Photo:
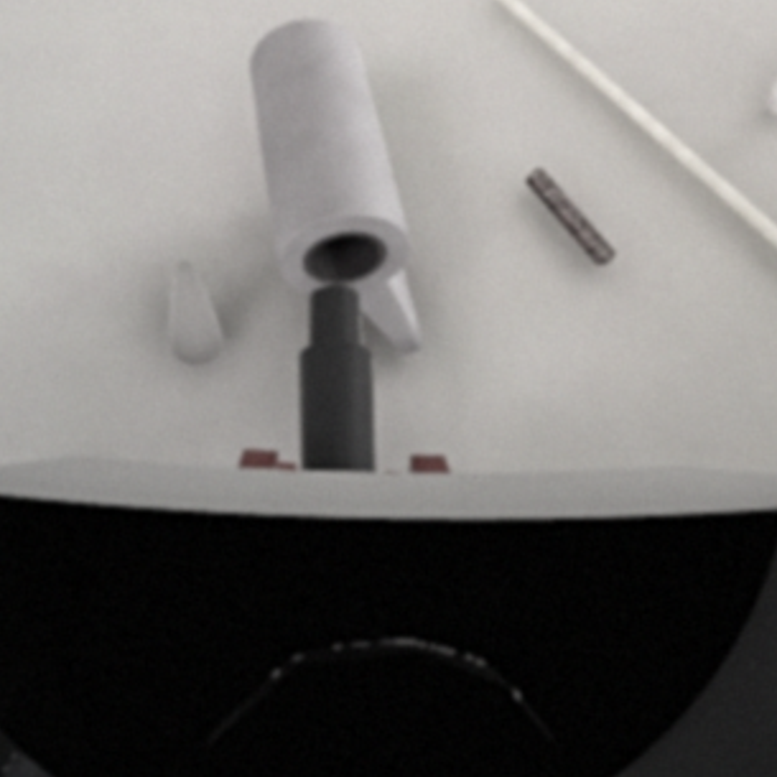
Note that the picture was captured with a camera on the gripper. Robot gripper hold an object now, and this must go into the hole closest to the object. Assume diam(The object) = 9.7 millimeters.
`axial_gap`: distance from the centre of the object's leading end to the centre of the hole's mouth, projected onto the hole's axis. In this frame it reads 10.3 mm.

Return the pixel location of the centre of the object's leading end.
(334, 298)

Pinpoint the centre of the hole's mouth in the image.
(345, 258)

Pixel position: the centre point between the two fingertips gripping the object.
(342, 541)

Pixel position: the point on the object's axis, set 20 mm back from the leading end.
(337, 437)

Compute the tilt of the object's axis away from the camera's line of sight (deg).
59°

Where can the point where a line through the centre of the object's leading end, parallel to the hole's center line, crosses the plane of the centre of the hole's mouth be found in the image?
(322, 239)

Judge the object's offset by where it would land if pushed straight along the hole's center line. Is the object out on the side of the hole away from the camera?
No

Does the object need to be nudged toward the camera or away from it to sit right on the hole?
Away from it

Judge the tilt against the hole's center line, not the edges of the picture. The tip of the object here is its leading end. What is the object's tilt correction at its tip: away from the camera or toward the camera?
The tip needs 4° away from the camera.

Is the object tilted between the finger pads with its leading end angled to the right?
No
